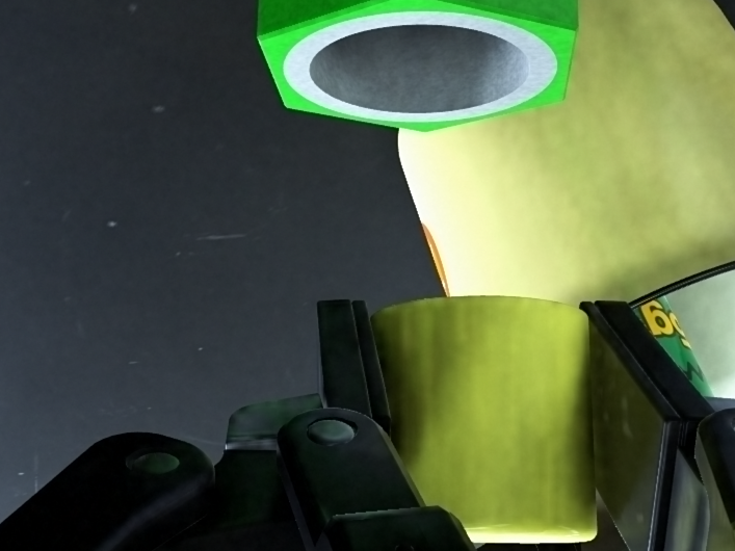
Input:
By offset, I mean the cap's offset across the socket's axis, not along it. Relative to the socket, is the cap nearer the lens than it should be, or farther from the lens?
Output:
Farther

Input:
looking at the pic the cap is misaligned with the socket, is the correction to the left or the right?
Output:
to the left

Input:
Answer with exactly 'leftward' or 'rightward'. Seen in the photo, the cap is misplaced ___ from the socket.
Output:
rightward

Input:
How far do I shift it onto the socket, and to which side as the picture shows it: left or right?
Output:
8.3 mm to the left
